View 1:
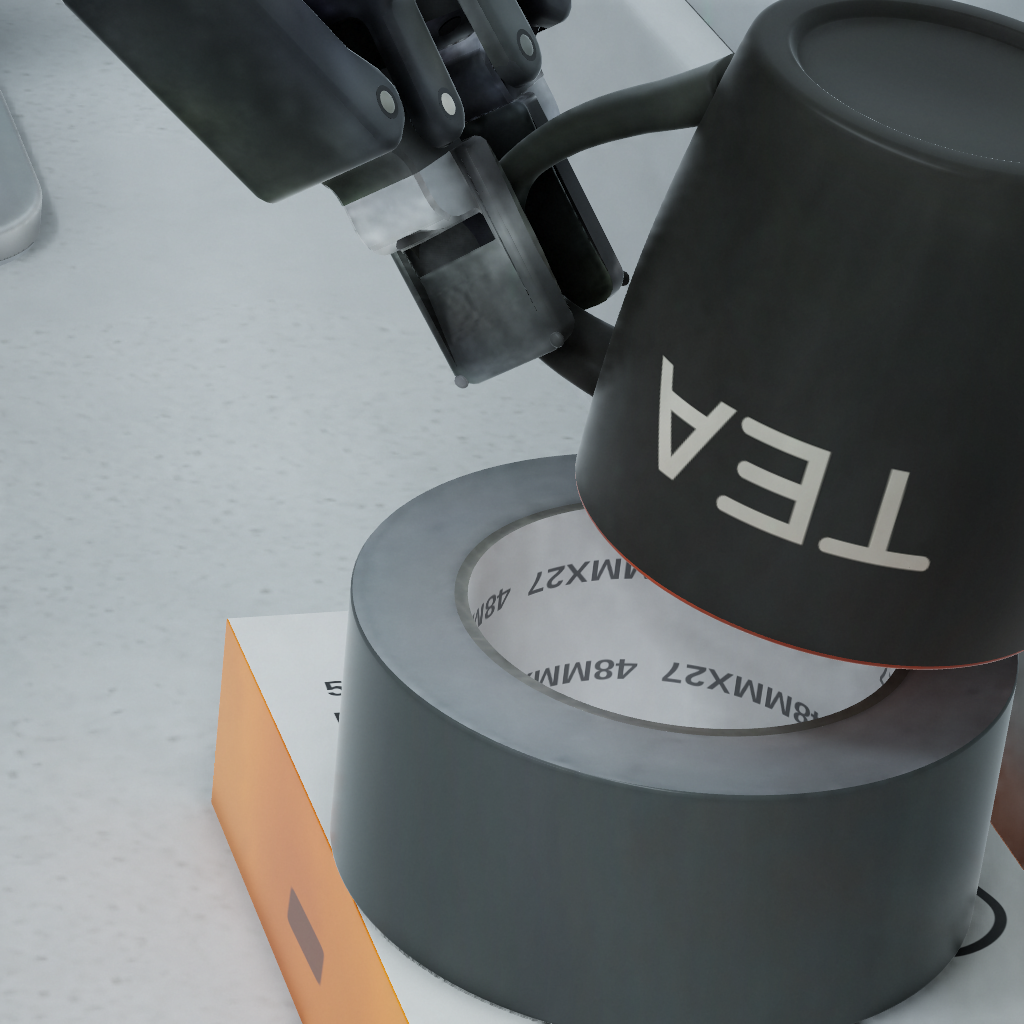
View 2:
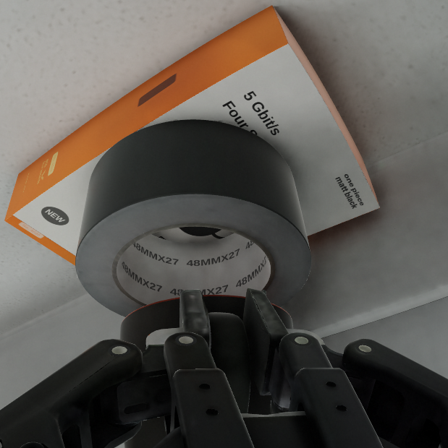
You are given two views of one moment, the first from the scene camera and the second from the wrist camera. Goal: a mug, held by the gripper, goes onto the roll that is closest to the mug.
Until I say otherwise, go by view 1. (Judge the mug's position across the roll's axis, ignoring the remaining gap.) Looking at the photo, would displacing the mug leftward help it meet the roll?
Yes
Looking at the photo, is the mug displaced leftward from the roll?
No
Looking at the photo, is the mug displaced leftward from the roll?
No
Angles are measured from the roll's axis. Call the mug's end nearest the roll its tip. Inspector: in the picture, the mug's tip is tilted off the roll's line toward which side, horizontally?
Left
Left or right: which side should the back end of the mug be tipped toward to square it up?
Left
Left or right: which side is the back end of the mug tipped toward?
Right
